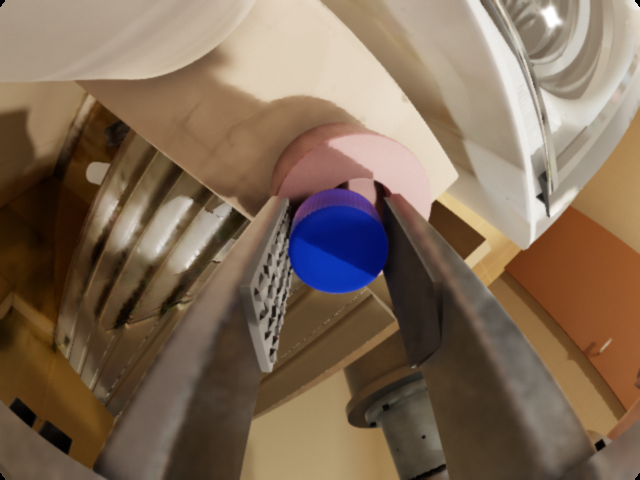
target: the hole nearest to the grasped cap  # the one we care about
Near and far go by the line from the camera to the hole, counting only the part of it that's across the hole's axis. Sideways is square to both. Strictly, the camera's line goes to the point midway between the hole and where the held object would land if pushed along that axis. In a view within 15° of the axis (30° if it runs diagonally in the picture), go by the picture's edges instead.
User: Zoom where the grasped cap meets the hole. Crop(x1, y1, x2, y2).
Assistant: crop(230, 70, 460, 300)
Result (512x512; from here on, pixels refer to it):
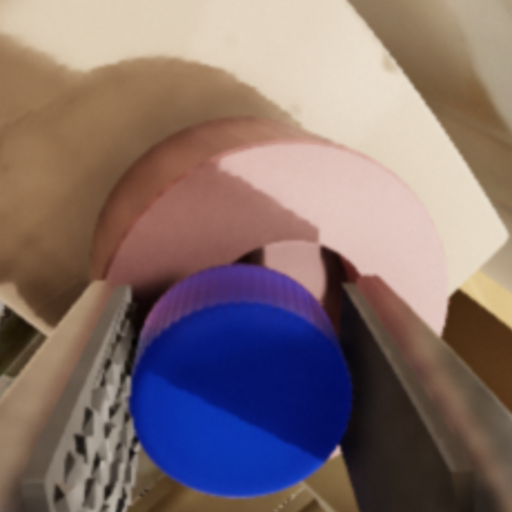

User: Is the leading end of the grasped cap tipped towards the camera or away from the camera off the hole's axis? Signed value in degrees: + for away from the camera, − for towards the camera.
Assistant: 8

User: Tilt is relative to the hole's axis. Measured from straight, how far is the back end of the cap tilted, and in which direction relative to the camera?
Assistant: 8°, toward the camera

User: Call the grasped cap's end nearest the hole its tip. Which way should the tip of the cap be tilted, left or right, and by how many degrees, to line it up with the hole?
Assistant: Left, 9 degrees

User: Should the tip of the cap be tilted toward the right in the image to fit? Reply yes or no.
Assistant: no

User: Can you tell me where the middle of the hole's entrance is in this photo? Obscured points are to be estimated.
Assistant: [285, 330]

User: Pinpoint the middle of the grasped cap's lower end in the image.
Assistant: [237, 358]

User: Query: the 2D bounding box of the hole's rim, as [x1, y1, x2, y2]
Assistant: [192, 240, 371, 409]

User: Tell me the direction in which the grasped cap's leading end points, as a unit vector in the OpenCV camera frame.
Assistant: [0.03, -0.47, 0.88]

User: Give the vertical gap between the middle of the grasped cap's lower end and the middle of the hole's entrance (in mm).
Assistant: 6.3

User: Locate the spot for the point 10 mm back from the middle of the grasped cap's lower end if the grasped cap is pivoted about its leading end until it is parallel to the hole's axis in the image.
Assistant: [253, 391]

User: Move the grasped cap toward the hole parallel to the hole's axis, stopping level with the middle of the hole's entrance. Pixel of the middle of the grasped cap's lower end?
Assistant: [228, 340]

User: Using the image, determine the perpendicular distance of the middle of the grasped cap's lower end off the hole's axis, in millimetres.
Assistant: 10.0
